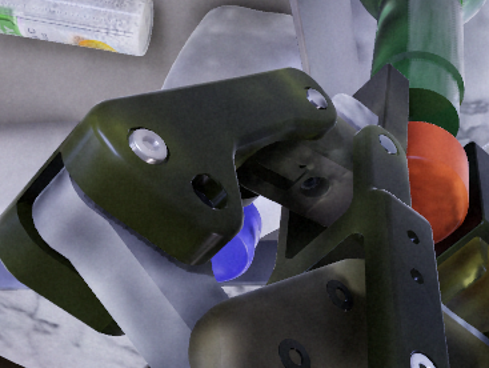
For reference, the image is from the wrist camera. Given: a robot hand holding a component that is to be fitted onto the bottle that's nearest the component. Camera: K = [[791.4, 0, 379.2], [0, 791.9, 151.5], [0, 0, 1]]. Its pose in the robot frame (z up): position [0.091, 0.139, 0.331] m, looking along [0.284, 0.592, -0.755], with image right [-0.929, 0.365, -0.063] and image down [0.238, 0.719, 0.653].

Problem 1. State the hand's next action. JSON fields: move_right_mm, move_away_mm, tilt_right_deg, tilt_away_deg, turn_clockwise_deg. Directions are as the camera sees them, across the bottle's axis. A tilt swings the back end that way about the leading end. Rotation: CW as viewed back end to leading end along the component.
{"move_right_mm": -0.4, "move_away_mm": -0.1, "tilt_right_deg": 2, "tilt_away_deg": 8, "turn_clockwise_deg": 0}
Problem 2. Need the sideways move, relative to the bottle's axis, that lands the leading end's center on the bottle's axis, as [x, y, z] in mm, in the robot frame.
[0.3, -0.2, 0.0]
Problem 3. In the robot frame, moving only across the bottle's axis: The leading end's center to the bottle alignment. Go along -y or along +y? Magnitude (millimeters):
0 mm
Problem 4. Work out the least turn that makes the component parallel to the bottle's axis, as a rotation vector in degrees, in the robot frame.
[-8, 1, 0]
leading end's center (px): (414, 166)
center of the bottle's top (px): (414, 123)
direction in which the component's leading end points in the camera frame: [0.09, -0.54, 0.84]
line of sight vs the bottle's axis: 39°
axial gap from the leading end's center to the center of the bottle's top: 16 mm
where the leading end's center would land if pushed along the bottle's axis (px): (416, 124)
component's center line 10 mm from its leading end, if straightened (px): (412, 195)
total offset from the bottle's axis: 0 mm
